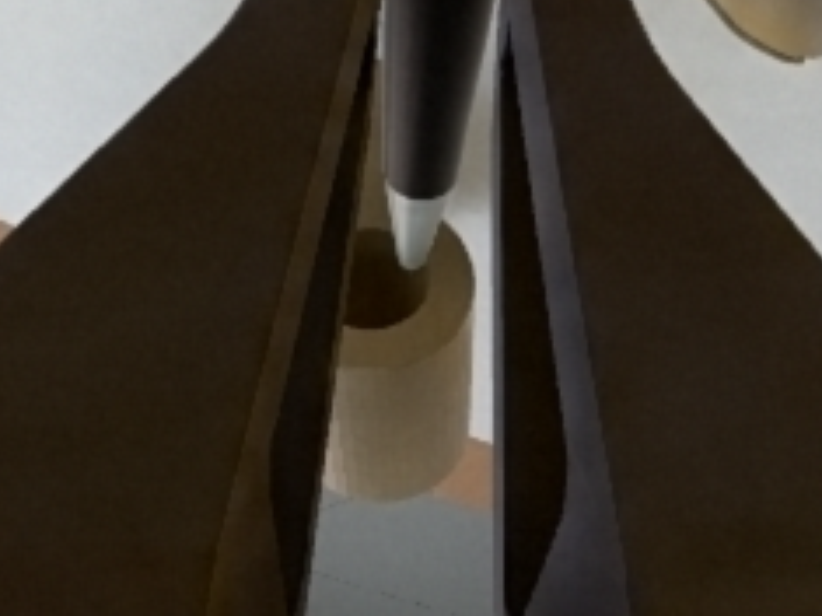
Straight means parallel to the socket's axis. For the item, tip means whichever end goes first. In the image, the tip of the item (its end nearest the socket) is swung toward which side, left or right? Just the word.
left
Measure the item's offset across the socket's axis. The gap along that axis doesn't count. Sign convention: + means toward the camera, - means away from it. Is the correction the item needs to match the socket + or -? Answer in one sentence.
The correction is +.
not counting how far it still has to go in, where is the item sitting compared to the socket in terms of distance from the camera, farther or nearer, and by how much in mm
farther, 1.7 mm
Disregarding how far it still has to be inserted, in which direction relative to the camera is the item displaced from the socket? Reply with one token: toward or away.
away
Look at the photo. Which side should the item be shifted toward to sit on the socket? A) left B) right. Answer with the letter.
A
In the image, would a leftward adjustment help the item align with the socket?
Yes
